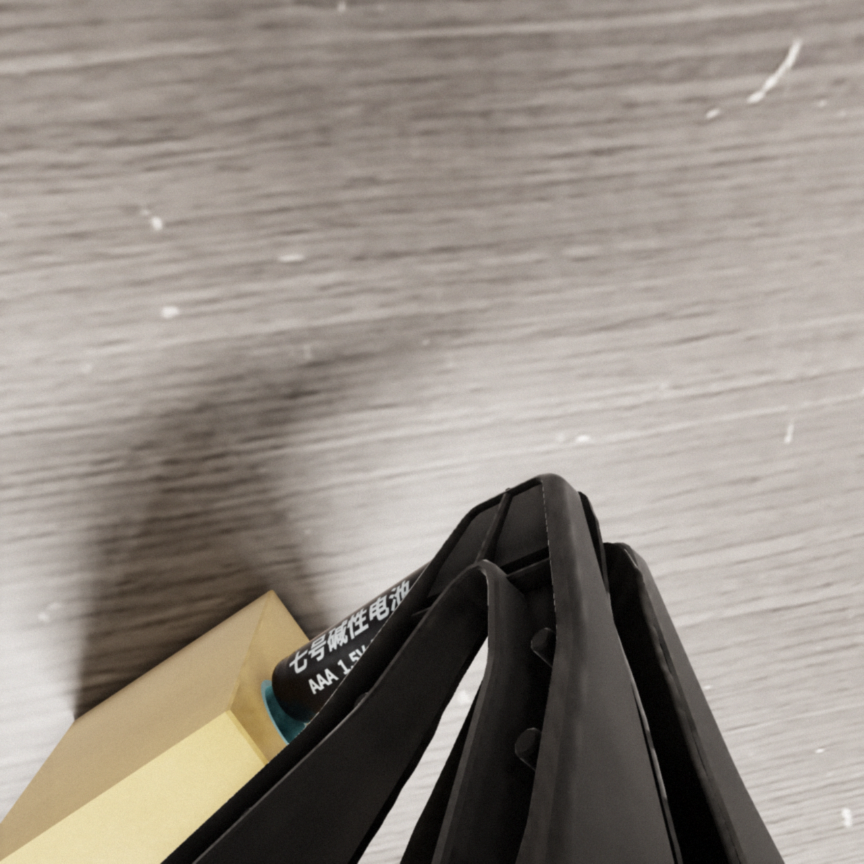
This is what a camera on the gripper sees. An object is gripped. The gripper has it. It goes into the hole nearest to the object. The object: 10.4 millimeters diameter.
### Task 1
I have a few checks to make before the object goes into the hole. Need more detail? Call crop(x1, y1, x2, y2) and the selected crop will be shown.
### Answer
crop(210, 600, 410, 800)
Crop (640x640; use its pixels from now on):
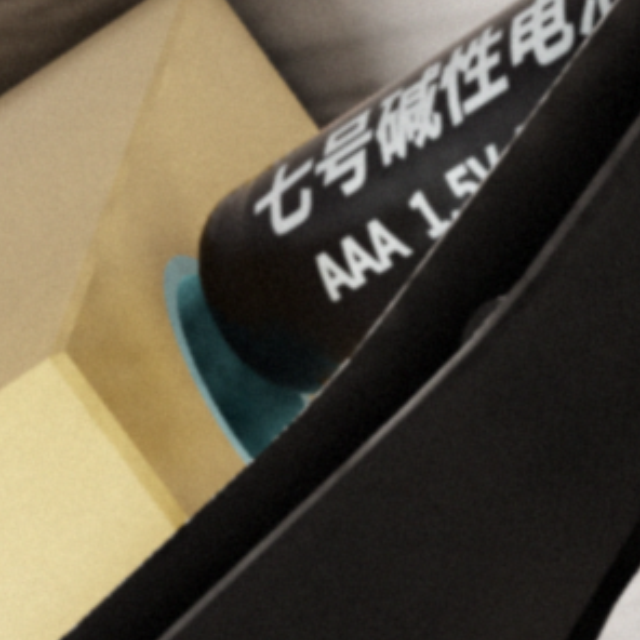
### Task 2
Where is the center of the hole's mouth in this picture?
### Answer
[254, 389]
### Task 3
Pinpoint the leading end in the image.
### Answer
[275, 295]
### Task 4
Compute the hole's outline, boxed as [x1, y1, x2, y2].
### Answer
[177, 274, 329, 507]
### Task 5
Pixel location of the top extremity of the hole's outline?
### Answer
[185, 275]
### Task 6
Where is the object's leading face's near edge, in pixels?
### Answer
[208, 337]
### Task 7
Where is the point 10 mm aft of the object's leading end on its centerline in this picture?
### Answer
[417, 204]
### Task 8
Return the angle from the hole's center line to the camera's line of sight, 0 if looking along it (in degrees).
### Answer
73°
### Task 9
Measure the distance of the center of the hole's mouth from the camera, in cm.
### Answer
15.6 cm
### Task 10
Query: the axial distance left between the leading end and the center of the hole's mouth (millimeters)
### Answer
3 mm
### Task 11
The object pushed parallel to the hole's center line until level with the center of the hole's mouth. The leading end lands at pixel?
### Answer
[220, 331]
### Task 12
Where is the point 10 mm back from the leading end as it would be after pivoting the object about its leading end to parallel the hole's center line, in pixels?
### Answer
[452, 177]
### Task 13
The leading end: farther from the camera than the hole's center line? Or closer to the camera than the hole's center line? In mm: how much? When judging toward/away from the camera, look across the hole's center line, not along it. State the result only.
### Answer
0 mm
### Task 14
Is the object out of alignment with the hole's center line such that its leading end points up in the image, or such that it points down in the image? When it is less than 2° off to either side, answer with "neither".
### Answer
neither
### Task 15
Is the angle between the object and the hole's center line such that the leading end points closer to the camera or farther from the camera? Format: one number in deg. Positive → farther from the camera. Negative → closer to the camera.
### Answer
26
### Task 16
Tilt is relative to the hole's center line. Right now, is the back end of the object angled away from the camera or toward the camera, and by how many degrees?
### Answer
Toward the camera, 26 degrees
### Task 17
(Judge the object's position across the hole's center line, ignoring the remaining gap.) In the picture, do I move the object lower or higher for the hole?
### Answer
Move it lower in the picture.
